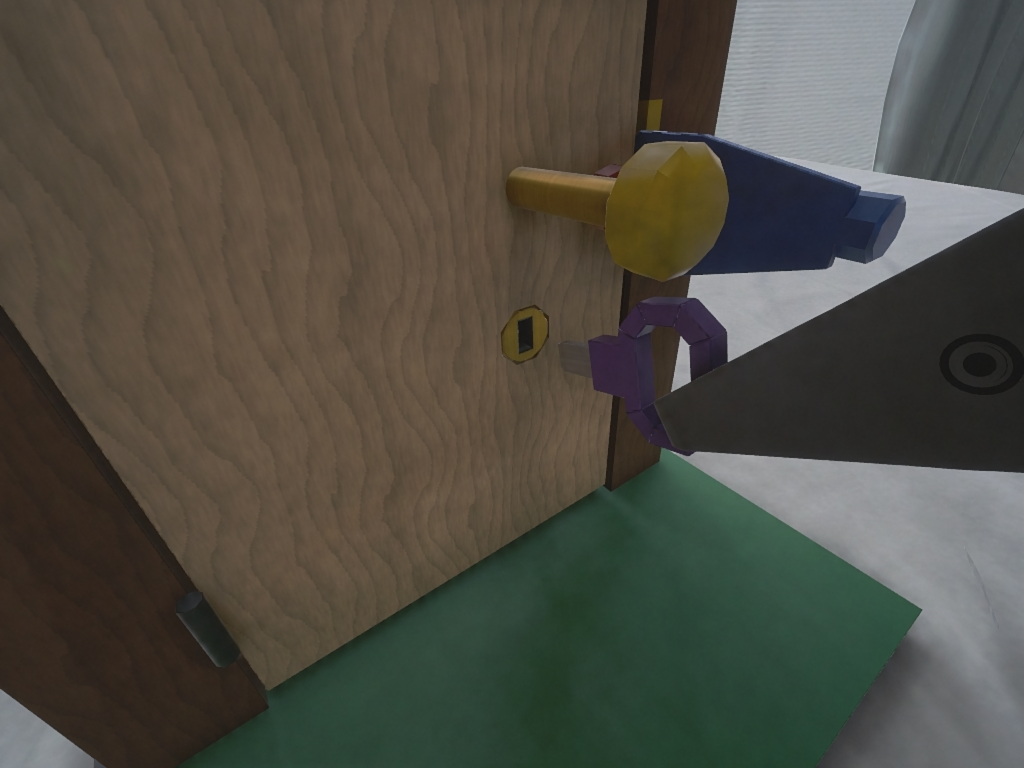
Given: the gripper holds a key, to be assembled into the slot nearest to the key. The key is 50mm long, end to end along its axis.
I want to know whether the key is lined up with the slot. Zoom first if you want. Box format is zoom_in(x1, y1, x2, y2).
zoom_in(510, 260, 670, 420)
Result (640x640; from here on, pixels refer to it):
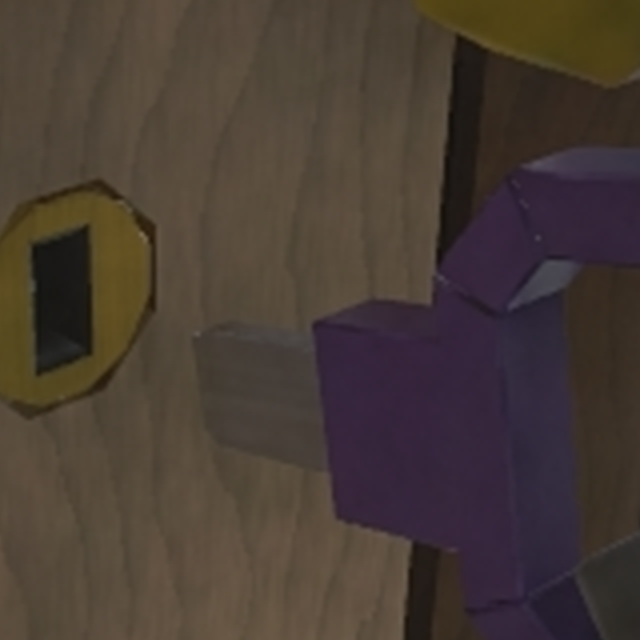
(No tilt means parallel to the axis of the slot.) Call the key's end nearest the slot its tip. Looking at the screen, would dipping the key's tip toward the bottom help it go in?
No
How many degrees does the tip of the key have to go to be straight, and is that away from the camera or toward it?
8.9°, toward the camera
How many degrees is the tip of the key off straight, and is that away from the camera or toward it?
8.9°, away from the camera
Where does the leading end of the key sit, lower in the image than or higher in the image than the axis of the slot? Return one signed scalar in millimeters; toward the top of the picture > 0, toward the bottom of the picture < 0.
+0.3
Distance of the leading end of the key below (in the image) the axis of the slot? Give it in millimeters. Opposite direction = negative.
-0.3
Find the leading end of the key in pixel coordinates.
(203, 380)
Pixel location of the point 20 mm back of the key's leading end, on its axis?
(406, 420)
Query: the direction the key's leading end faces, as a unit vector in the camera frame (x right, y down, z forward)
[-0.57, -0.18, 0.80]
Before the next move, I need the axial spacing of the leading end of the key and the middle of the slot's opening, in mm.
17.1
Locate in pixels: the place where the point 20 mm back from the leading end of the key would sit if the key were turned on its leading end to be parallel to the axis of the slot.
(401, 496)
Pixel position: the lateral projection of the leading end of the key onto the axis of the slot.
(200, 382)
